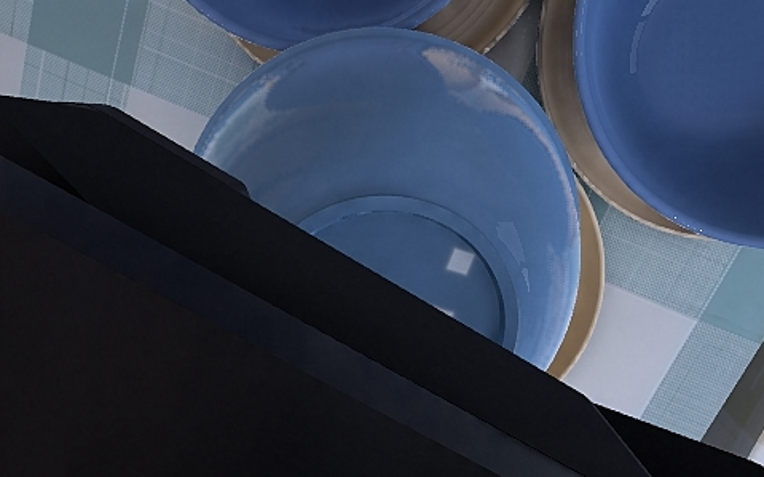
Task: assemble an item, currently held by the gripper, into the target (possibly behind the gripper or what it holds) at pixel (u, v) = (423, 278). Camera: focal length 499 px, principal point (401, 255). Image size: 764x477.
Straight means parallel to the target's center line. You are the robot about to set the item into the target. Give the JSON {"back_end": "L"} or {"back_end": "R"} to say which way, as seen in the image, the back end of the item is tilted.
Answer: {"back_end": "R"}
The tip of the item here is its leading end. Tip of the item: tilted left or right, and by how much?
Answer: Left by 11°
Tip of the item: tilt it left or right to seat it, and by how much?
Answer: Right by 11°
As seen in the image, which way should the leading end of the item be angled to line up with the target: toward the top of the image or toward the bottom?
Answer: bottom
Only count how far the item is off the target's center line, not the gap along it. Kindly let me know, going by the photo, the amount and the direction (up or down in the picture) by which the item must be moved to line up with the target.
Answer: Down, 34.7 mm
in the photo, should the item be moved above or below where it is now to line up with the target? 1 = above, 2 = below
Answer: 2
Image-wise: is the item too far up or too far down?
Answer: Too far up
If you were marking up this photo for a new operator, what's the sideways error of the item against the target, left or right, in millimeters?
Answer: Left, 10.7 mm
